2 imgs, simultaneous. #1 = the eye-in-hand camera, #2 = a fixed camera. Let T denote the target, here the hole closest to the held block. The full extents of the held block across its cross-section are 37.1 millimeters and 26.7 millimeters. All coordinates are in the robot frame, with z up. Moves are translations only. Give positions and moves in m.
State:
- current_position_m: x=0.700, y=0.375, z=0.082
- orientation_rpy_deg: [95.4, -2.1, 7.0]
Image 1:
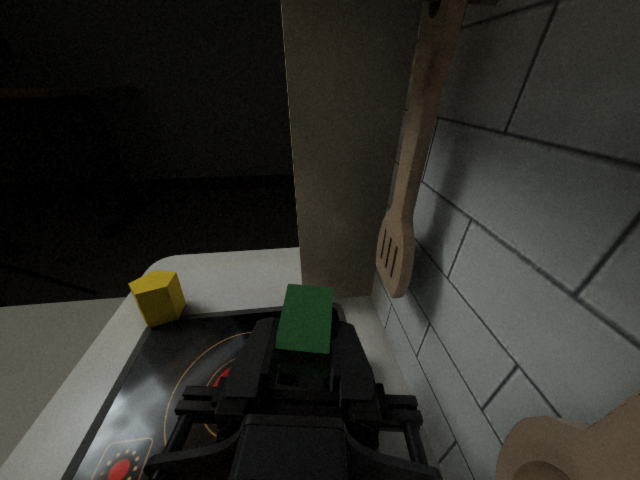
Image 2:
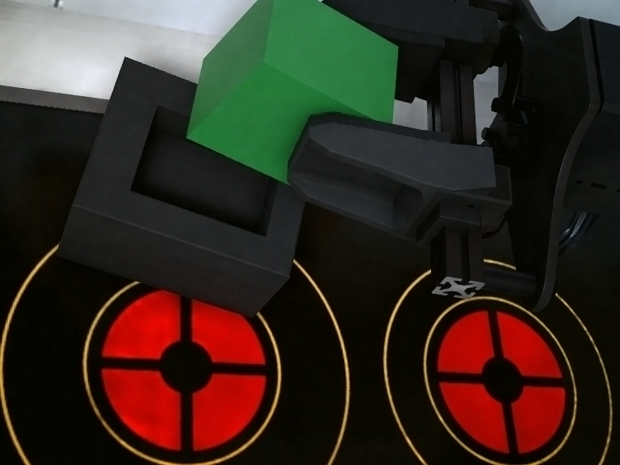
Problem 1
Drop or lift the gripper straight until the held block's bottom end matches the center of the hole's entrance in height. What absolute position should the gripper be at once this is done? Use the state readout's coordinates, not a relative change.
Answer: x=0.700, y=0.375, z=0.059
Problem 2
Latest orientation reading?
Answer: [95.4, -2.1, 7.0]
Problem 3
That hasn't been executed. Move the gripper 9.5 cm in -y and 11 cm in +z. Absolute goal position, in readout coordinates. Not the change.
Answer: x=0.700, y=0.280, z=0.192
